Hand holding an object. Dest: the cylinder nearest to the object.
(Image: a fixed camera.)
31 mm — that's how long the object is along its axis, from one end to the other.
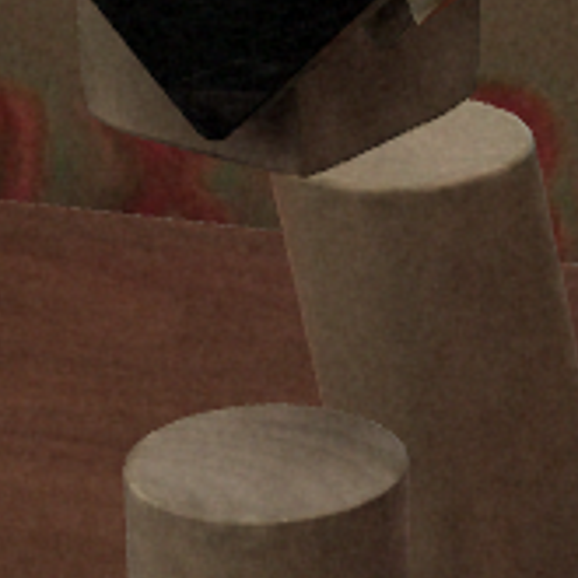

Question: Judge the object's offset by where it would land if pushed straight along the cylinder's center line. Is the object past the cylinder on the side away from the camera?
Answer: Yes

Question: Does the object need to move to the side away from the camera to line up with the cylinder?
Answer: No

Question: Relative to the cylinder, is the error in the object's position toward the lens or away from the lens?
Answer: Away from the lens

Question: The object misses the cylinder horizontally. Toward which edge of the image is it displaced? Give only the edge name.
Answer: right
